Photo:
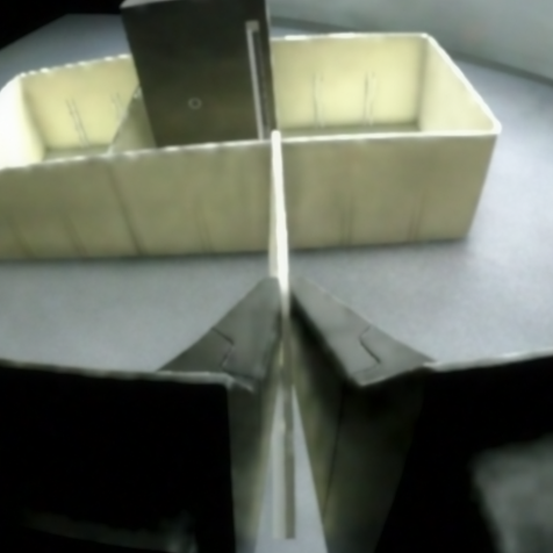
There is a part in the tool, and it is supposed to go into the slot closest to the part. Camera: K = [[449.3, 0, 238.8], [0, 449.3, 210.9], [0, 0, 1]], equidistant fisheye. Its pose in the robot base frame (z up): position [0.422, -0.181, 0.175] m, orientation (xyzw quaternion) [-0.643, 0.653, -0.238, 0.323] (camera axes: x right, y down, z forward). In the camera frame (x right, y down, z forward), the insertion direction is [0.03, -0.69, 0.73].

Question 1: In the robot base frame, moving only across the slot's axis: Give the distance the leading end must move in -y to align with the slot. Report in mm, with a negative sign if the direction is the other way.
-4.1
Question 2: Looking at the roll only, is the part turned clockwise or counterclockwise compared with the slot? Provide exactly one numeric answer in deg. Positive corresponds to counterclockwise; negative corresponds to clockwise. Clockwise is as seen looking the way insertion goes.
-5
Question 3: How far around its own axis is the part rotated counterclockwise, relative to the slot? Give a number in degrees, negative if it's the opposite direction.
-5
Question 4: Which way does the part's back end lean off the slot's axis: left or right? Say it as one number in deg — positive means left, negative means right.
-1
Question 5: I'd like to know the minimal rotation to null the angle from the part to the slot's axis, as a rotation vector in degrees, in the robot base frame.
[0, 5, 0]
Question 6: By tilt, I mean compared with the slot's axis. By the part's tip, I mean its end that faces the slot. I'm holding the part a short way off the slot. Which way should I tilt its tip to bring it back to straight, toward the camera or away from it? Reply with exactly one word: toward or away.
away
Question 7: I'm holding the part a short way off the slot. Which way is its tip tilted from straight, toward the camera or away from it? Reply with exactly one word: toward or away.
toward
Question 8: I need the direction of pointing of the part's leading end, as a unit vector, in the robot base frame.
[1.00, 0.00, 0.09]
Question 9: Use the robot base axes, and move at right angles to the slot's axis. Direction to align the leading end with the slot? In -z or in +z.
+z
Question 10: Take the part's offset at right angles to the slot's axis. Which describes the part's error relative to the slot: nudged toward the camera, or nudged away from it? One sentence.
It's nudged away from the camera.
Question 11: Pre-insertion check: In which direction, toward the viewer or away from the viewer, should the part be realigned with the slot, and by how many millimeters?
Toward the viewer, 6.8 mm
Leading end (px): (273, 203)
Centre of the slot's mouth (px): (260, 97)
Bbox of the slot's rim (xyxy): [247, 29, 271, 155]
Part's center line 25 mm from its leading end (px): (275, 258)
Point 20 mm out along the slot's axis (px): (260, 118)
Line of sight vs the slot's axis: 29 degrees
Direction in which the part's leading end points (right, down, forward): [0.02, -0.75, 0.67]
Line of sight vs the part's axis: 47 degrees
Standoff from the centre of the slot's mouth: 68.4 mm
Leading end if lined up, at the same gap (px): (261, 189)
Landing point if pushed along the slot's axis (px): (270, 109)
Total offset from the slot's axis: 8.2 mm
